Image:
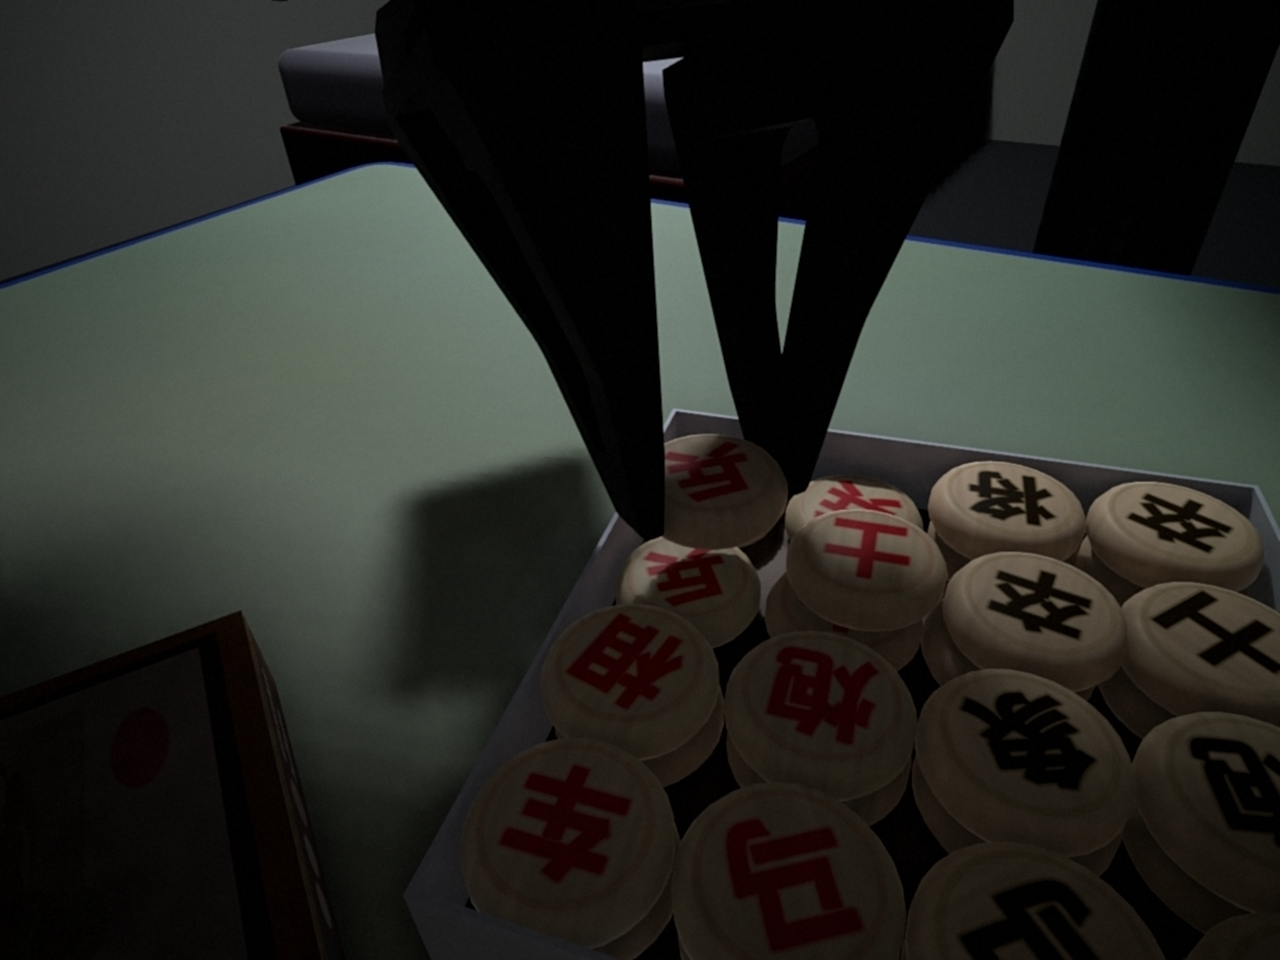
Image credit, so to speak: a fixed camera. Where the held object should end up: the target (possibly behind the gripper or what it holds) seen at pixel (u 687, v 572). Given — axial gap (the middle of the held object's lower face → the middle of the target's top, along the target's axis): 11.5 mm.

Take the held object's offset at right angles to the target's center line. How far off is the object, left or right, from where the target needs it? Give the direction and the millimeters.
3.9 mm right
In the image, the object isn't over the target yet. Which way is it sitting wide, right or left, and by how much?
Right, 3.9 mm
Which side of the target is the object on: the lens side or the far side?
the far side
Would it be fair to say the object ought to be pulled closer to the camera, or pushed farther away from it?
pulled
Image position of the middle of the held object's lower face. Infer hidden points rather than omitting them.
(709, 506)
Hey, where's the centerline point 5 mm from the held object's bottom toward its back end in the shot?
(709, 484)
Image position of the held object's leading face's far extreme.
(708, 464)
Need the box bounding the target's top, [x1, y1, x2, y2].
[619, 529, 756, 622]
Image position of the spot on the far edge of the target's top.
(688, 528)
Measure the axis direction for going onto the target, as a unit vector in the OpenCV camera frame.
[0.04, 0.81, 0.59]
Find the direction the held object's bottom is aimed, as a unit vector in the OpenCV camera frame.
[0.04, 0.79, 0.61]
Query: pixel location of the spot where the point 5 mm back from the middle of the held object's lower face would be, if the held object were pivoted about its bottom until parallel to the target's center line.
(709, 484)
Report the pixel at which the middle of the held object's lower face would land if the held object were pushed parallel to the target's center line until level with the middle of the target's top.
(708, 555)
